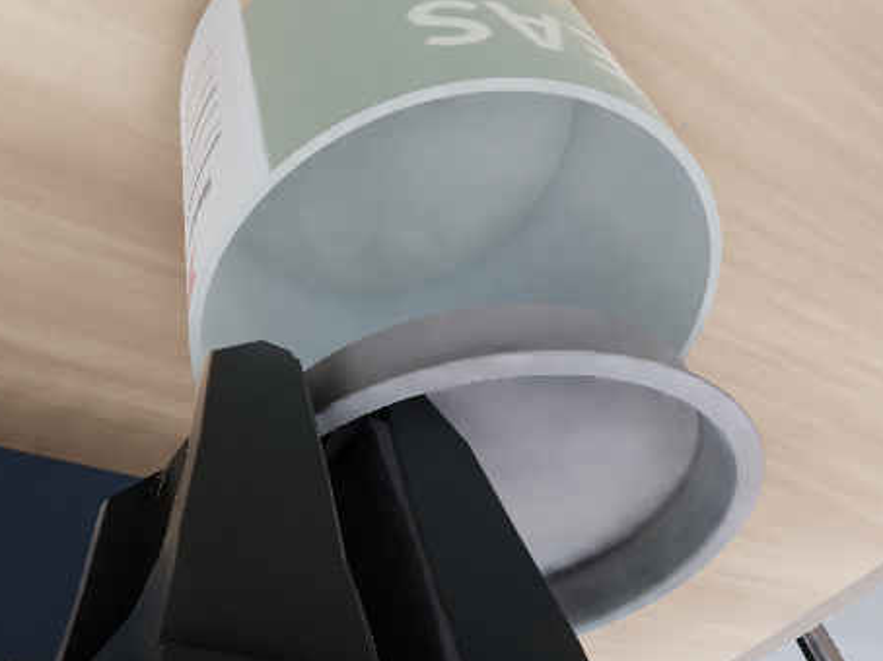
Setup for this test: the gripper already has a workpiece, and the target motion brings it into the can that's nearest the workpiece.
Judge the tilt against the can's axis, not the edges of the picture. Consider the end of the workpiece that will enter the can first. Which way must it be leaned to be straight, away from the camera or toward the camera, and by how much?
Away from the camera, 3°
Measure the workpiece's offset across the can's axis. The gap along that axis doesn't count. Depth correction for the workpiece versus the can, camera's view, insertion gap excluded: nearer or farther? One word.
nearer
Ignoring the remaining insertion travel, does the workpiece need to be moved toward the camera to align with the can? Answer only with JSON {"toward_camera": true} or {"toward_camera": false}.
{"toward_camera": true}
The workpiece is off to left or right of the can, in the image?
Left
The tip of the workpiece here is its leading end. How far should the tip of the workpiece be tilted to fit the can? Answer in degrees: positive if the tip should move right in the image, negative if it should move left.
-3°
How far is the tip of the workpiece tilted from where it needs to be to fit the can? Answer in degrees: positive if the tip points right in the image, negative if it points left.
+3°
